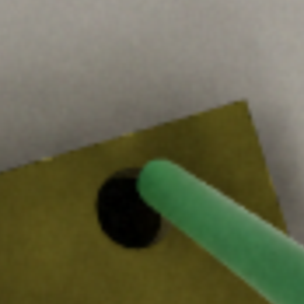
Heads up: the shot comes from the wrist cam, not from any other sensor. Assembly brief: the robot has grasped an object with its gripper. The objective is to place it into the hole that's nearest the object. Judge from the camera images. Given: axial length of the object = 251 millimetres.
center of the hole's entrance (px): (135, 208)
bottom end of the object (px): (160, 183)
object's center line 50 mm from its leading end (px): (259, 257)
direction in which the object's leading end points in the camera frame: [-0.33, -0.11, 0.94]
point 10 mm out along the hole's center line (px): (141, 203)

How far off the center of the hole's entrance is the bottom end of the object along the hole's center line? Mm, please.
Hard to tell from nearly end-on: roughly 0 to 24 mm. A look from the side would settle it.
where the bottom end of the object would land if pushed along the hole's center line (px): (158, 185)

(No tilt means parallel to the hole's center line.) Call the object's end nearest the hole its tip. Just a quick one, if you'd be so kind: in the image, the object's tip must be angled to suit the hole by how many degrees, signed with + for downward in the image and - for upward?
+15°

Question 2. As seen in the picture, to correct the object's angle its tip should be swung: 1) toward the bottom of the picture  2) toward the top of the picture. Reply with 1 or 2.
1

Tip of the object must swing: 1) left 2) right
2

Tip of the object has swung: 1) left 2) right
1

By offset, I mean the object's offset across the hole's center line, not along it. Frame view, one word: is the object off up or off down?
up

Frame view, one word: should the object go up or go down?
down
